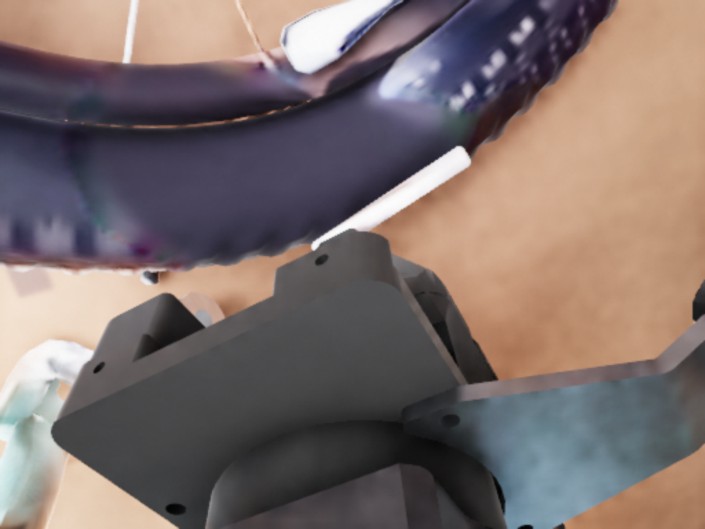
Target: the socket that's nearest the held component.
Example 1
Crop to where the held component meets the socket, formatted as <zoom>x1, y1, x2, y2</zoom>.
<zoom>120, 140, 420, 440</zoom>
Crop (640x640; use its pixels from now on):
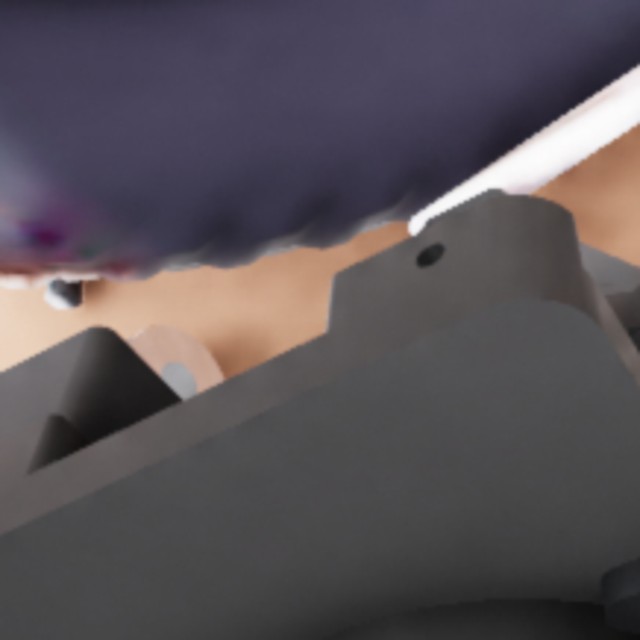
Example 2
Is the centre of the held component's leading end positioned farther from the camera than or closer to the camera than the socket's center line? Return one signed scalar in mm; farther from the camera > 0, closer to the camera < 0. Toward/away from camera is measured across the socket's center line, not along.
-3.0
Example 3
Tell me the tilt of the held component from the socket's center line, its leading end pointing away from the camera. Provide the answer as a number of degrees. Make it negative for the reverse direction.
-3.9
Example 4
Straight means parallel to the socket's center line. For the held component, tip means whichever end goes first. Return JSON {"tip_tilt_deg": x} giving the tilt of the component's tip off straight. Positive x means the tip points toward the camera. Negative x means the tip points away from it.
{"tip_tilt_deg": 3.9}
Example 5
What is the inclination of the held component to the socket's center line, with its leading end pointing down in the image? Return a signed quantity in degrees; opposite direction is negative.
2.0
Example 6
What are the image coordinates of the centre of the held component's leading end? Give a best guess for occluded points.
(419, 238)
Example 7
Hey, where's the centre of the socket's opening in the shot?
(179, 383)
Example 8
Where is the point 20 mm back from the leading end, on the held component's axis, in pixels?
(511, 178)
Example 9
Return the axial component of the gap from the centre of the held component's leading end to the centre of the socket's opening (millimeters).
65.7
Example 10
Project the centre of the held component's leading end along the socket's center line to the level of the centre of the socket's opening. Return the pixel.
(170, 388)
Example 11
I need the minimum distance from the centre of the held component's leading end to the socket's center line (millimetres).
3.0
